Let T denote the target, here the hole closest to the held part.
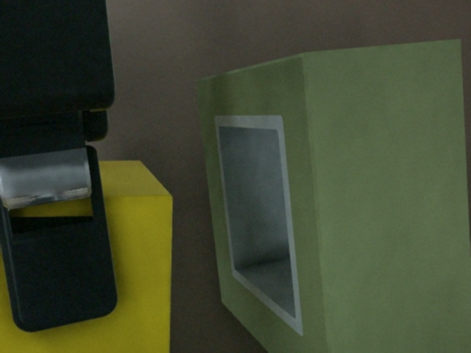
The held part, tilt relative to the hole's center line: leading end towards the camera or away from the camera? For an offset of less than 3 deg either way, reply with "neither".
neither
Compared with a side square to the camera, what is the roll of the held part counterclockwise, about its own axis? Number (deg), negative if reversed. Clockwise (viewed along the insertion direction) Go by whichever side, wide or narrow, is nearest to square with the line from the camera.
-20.2
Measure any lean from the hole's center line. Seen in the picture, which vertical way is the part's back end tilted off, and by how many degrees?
Up, 7.2°
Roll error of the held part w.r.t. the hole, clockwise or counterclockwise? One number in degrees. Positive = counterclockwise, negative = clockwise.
-5.1
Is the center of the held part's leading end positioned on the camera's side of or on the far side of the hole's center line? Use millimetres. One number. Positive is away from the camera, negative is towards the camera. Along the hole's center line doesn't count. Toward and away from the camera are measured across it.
-0.9
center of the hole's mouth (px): (252, 211)
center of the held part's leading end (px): (153, 259)
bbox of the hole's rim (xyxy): [218, 126, 296, 320]
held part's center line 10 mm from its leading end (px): (117, 262)
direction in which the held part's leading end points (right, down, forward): [0.95, -0.02, 0.32]
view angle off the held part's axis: 80.5 deg
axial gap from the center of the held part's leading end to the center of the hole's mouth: 31.8 mm
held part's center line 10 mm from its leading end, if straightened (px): (118, 266)
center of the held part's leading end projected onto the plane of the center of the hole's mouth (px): (258, 238)
